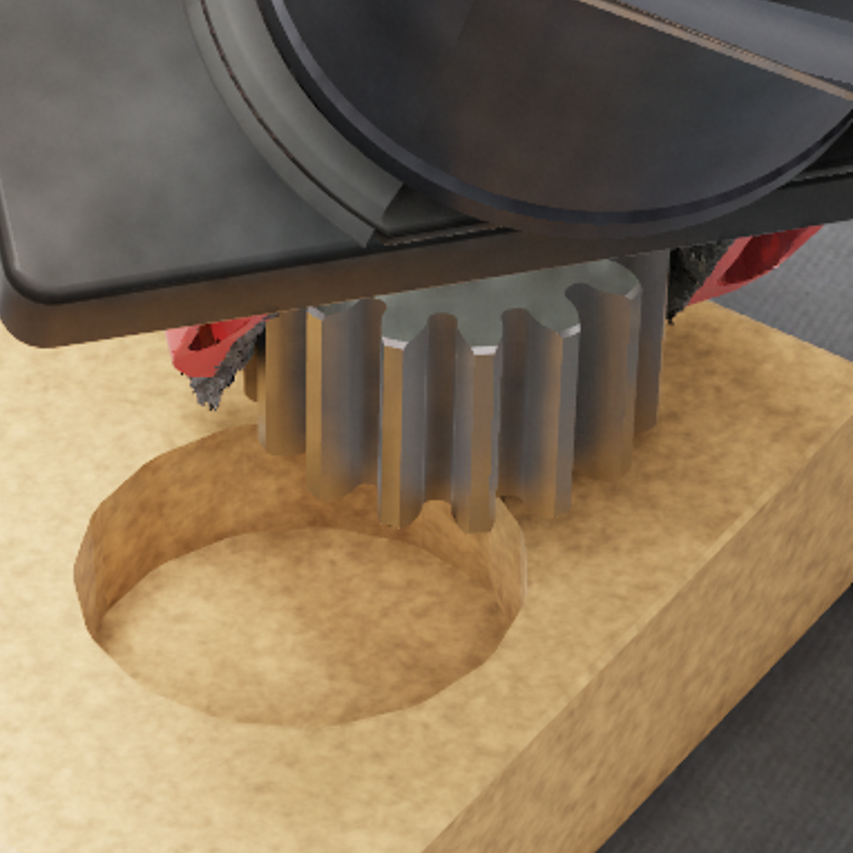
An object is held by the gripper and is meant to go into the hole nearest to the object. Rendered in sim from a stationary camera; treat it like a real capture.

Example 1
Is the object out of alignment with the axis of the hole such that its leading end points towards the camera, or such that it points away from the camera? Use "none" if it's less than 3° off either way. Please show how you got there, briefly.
If it were straight, the object would be seen about 49° from end-on
It's seen about 47° from end-on
Its back end leans 49 - 47 = 2° towards the camera, so its leading end points away from the camera
Answer: none
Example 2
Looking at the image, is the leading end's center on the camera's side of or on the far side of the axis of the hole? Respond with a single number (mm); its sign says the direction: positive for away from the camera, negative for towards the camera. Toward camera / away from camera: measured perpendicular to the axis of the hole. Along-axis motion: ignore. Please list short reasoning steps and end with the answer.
Leading end at (451, 392), hole at (300, 568)
Gap along the axis ≈ 7.9 mm
Pushed straight in, it lands at (452, 450)
Its miss has a component of 115.7 px away from the camera
Scale that way ≈ 6.57 px/mm
Offset = 115.7 / 6.57 = 17.6 mm
Answer: 17.6
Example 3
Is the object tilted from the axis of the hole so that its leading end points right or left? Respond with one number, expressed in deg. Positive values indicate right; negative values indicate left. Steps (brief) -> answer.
Leading end at (451, 392)
10 mm back along its center line: (454, 319)
If it were straight, that would be at (451, 317)
The difference has a component of 2.8 px right
At about 9.95 px/mm, that's 2.8 / 9.95 = 0.3 mm
Its back end leans asin(0.3 / 10) = 2° that way, so its leading end points left
Answer: -2
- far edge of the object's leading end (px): (447, 254)
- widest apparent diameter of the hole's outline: 452 px
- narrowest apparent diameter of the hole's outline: 306 px
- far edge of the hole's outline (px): (299, 419)
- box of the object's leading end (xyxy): [244, 255, 657, 537]
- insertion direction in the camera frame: [0.06, 0.76, 0.65]
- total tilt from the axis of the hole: 3°
